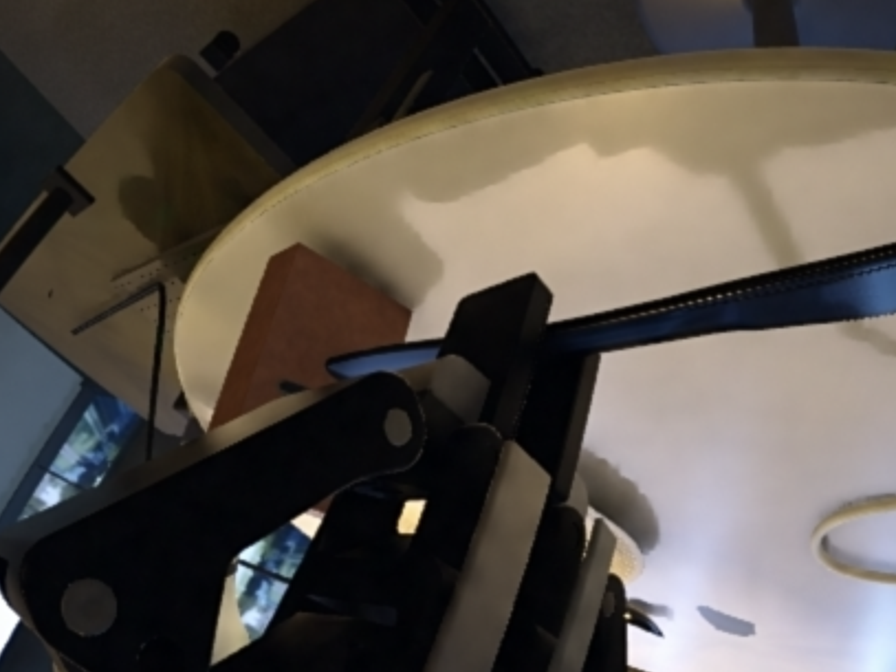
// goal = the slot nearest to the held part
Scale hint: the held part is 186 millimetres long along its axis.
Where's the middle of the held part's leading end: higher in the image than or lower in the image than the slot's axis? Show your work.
Leading end at (338, 377), slot at (308, 399)
Gap along the axis ≈ 22.5 mm
Pushed straight in, it lands at (298, 383)
Its miss has a component of 16.8 px up in the image
Scale that way ≈ 3.12 px/mm
Offset = 16.8 / 3.12 = 5.4 mm
=> Higher
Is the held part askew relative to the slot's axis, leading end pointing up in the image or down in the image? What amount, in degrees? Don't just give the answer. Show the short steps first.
Leading end at (338, 377)
50 mm back along its center line: (461, 356)
If it were straight, that would be at (460, 355)
The difference has a component of 1.3 px down in the image
At about 4.31 px/mm, that's 1.3 / 4.31 = 0.3 mm
Its tail end leans asin(0.3 / 50) = 0° that way
=> 0°
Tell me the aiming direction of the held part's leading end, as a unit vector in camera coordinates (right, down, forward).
[-0.59, 0.15, 0.79]
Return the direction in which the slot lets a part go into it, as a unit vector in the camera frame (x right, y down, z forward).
[-0.58, 0.15, 0.80]
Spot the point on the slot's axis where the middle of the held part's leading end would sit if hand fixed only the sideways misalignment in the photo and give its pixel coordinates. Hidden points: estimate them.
(349, 394)
